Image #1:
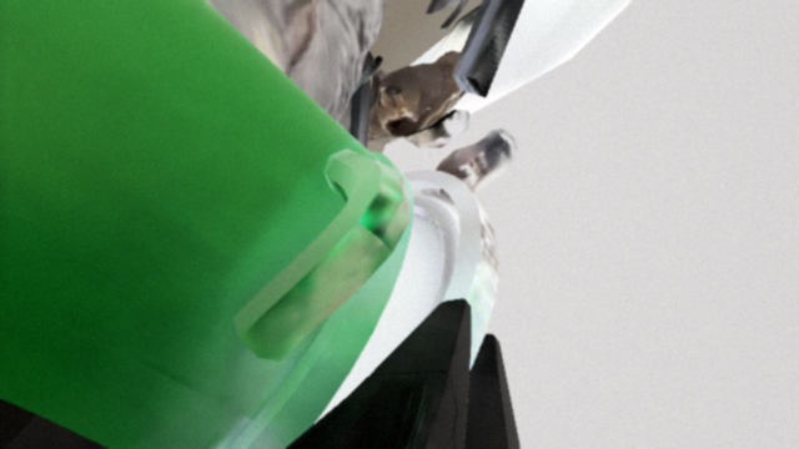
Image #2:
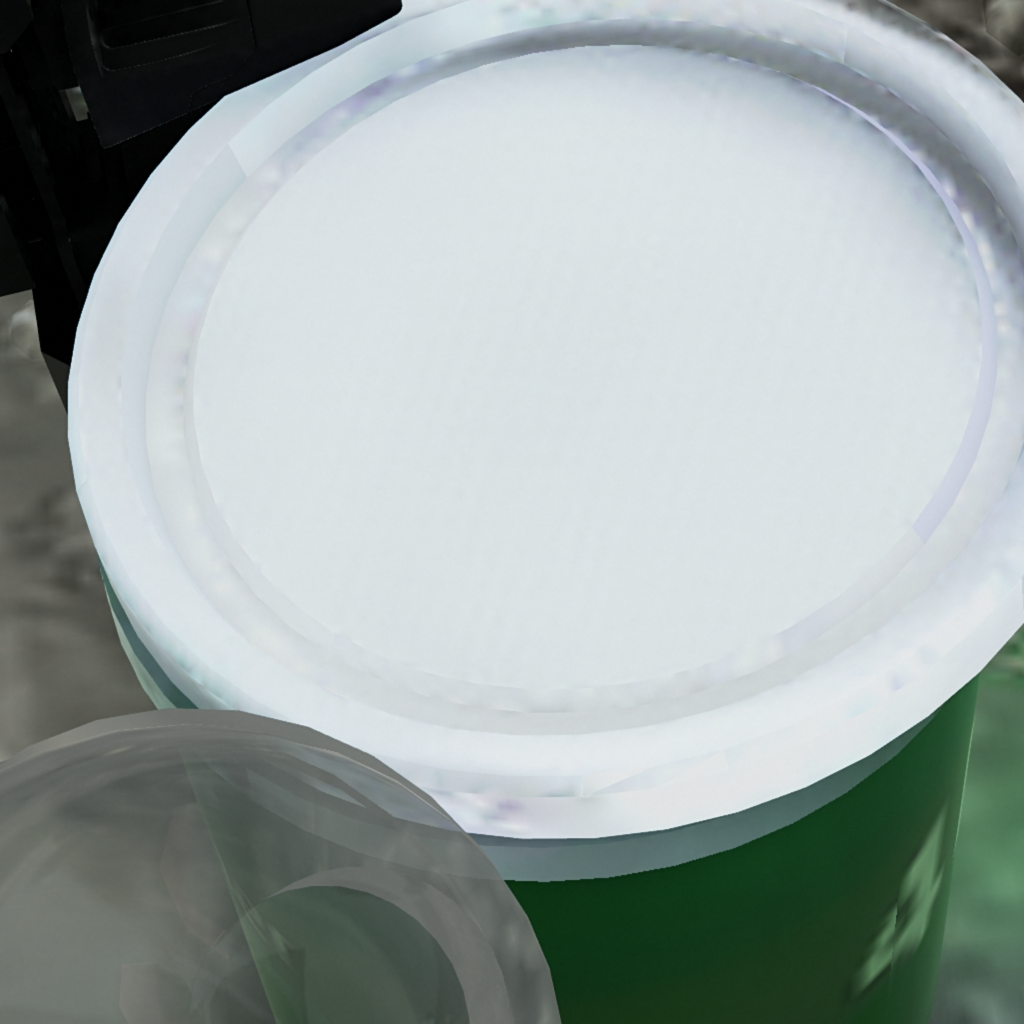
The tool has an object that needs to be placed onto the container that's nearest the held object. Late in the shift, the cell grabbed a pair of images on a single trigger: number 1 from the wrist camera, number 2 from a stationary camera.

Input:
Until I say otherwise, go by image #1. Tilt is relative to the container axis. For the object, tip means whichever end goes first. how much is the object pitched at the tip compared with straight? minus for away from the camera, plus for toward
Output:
+2°
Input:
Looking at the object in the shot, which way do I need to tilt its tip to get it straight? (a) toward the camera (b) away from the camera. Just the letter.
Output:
b
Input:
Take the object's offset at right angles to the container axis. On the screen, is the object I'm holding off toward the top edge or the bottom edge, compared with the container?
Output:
top
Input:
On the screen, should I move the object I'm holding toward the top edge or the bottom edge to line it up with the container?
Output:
bottom
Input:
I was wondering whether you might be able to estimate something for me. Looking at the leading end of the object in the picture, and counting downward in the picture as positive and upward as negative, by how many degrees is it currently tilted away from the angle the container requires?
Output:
-6°
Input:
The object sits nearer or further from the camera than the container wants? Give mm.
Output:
Nearer, 1.3 mm.
